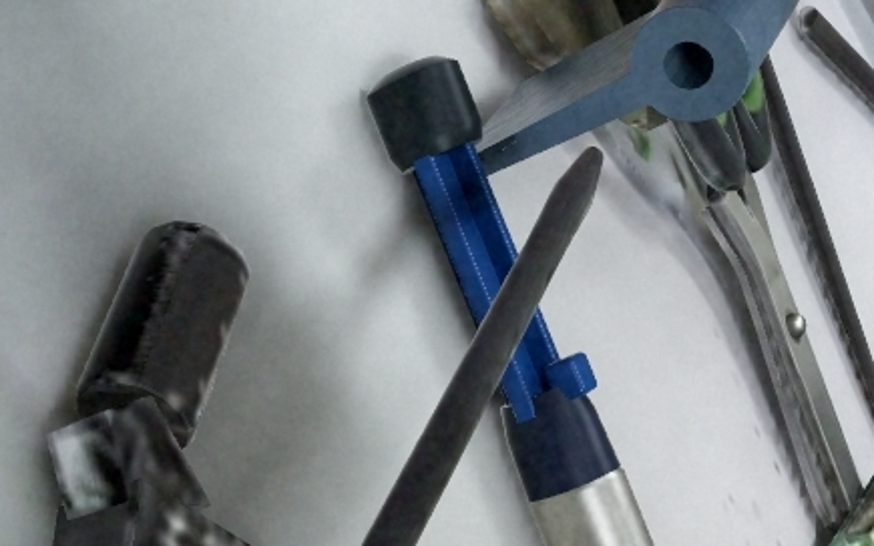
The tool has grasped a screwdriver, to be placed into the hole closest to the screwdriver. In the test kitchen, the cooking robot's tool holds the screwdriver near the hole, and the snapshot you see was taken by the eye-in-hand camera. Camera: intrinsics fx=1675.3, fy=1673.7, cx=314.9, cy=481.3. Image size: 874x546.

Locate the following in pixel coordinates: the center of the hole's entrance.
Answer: (688, 65)
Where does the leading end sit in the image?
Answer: (594, 155)
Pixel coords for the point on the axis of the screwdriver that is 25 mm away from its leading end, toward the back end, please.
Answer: (546, 238)
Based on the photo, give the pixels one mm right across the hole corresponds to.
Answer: 6.1
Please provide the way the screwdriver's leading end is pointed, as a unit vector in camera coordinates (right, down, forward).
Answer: [0.39, -0.63, 0.67]
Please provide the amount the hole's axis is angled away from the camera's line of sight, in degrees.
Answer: 26
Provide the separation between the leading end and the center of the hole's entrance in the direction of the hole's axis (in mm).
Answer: 20.6
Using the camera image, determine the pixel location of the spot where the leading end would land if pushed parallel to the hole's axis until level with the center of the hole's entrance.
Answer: (631, 102)
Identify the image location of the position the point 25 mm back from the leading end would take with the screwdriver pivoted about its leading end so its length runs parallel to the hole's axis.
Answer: (542, 226)
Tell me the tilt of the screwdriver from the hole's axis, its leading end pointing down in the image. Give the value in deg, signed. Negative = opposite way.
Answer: -4
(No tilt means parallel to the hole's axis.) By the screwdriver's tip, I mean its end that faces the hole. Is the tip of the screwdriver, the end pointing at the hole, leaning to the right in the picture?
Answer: No
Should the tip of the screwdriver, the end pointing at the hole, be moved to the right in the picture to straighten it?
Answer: Yes
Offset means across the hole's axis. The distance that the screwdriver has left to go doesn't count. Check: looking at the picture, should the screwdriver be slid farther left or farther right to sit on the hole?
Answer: Farther right
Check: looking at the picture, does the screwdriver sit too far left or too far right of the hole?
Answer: Too far left
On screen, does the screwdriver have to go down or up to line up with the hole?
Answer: Up
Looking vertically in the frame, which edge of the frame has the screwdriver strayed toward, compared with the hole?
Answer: The bottom edge
